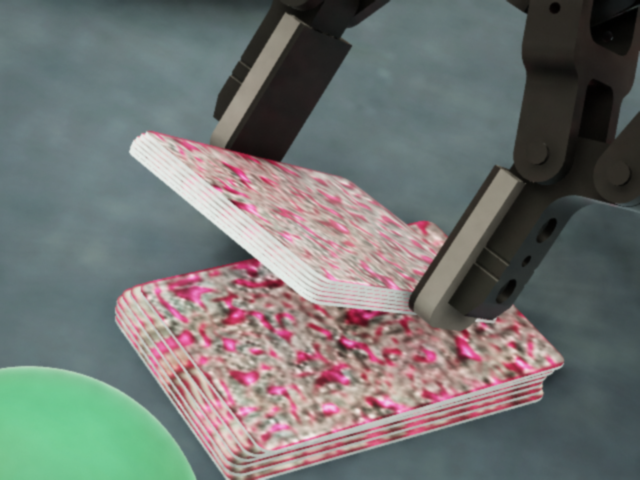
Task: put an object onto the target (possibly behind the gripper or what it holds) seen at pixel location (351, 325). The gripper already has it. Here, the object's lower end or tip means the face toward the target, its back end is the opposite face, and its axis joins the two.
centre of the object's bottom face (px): [321, 240]
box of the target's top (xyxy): [123, 218, 572, 457]
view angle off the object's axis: 77°
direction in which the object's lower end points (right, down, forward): [-0.51, 0.83, 0.22]
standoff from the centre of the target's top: 22 mm
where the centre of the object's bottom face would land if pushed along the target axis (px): [301, 313]

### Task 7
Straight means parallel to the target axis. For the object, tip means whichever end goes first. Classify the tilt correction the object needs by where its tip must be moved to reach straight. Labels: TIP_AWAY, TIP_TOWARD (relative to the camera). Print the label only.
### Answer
TIP_AWAY

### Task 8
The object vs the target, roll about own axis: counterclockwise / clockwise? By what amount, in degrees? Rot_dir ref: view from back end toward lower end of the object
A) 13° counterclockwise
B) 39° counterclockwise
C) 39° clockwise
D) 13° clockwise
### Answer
A

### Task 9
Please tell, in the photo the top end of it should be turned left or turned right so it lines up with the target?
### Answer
left

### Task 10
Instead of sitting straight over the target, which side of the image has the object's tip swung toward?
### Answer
Left

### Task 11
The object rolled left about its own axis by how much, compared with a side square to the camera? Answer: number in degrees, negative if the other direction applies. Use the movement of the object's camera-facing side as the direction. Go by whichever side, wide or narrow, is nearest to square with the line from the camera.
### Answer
29
